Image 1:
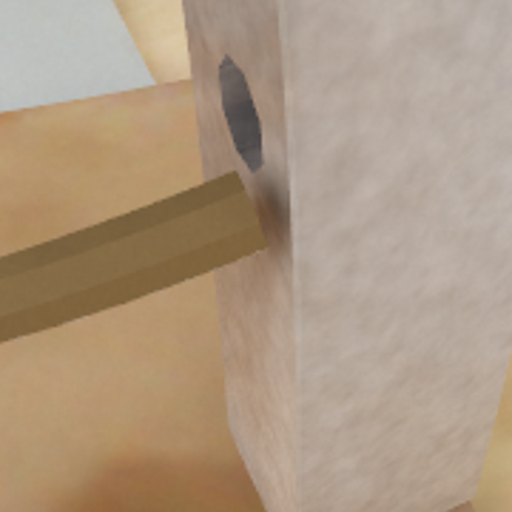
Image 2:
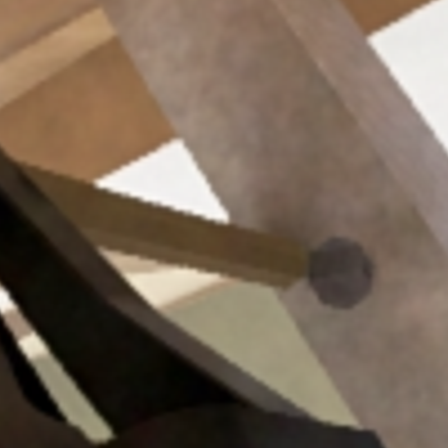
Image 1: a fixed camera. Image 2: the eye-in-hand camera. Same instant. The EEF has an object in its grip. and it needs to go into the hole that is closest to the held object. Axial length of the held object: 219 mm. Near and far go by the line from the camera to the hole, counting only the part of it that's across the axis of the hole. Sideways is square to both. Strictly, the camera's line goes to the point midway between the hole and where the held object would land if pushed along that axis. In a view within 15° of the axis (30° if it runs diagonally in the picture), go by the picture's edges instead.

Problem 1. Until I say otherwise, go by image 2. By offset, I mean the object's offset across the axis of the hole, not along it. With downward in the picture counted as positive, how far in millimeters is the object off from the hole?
-3 mm

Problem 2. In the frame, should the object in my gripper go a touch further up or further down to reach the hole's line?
down

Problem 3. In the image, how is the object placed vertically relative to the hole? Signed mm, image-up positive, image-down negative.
+3 mm

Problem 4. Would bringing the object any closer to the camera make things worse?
No

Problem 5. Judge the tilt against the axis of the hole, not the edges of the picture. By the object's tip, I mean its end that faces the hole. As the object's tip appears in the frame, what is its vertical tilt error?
Tip tilted down

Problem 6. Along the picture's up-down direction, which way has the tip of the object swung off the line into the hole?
Downward

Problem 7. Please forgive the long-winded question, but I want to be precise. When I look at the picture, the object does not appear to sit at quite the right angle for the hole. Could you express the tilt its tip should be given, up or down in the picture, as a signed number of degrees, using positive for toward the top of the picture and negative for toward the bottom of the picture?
+13°
